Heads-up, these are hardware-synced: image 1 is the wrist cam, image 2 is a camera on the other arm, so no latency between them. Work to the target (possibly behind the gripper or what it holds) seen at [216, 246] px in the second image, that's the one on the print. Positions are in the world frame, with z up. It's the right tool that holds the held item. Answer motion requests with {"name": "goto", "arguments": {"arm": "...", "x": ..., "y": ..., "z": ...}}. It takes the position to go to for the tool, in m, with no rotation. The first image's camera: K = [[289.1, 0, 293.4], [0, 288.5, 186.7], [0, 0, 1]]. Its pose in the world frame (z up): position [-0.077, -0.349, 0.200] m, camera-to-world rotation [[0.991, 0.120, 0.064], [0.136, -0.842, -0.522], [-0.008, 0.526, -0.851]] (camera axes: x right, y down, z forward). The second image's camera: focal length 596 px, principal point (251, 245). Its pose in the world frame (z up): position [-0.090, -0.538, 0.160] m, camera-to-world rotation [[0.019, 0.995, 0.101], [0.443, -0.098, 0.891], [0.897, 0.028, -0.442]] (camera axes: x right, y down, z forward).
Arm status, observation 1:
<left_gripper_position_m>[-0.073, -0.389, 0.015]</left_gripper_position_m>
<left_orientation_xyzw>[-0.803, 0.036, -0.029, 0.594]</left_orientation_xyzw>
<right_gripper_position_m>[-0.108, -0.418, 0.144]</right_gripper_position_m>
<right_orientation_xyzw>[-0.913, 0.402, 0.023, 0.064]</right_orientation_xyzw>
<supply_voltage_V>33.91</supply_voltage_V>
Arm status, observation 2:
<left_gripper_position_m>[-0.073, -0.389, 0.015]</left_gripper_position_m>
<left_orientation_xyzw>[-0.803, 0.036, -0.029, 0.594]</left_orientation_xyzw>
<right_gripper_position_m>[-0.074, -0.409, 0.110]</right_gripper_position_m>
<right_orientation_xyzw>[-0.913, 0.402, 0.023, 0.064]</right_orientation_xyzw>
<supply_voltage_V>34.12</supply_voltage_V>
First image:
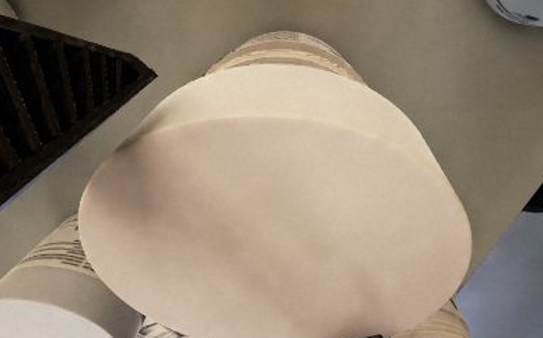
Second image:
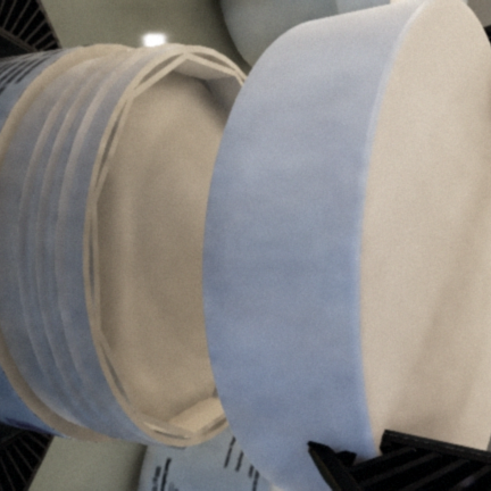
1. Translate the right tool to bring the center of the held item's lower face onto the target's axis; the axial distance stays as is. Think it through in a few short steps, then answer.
Now at [-0.074, -0.409, 0.110]
Move by [-0.002, -0.001, 0.000]
x: -0.074 - 0.002 = -0.076
y: -0.409 - 0.001 = -0.410
z: 0.110 + 0.000 = 0.110
Answer: {"name": "goto", "arguments": {"arm": "right", "x": -0.076, "y": -0.410, "z": 0.110}}

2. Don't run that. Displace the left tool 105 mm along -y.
{"name": "goto", "arguments": {"arm": "left", "x": -0.073, "y": -0.494, "z": 0.015}}

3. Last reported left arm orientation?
[-0.803, 0.036, -0.029, 0.594]
